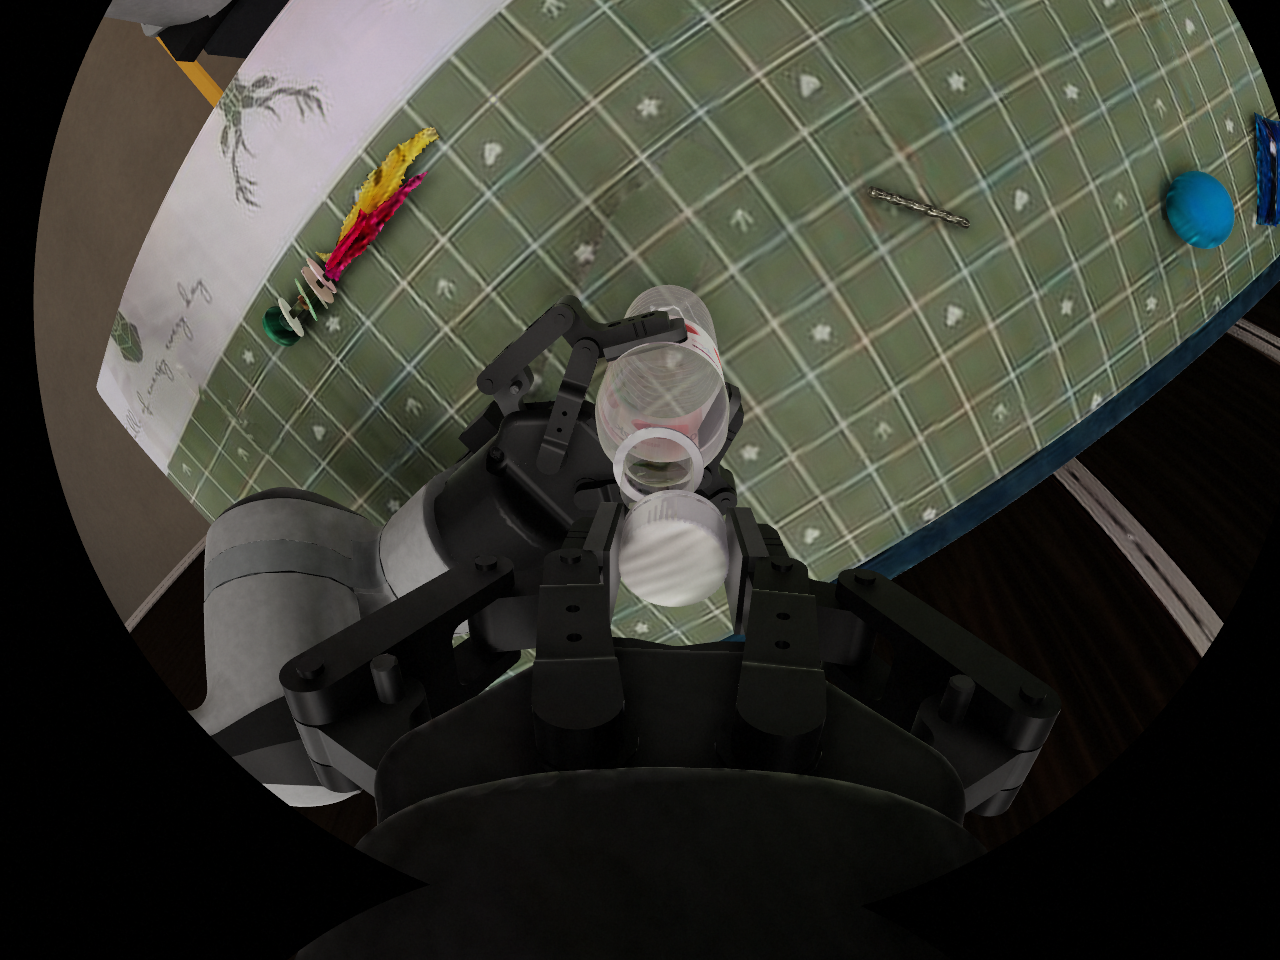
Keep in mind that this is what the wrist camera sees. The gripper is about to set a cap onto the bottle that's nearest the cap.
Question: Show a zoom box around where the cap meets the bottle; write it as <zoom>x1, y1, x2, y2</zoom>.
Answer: <zoom>540, 360, 800, 620</zoom>
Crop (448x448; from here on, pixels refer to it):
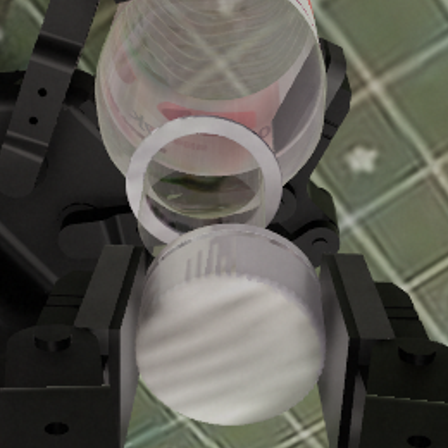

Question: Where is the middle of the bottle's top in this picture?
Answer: (204, 188)

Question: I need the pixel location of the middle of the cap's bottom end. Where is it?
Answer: (231, 300)

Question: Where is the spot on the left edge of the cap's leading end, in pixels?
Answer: (141, 296)

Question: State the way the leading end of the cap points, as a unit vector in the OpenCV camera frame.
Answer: [0.07, -0.49, 0.87]

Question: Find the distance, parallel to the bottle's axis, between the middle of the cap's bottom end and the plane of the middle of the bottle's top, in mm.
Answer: 42.5 mm

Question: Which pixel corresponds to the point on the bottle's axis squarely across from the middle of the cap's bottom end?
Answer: (195, 307)

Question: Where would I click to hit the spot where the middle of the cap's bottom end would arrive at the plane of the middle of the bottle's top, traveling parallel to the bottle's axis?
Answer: (233, 181)

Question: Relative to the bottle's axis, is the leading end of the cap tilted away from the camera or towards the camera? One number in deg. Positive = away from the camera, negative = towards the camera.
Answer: +1

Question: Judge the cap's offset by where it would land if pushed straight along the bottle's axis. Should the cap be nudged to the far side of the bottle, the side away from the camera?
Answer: Yes

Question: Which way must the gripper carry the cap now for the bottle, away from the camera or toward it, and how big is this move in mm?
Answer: Away from the camera, 1.8 mm.
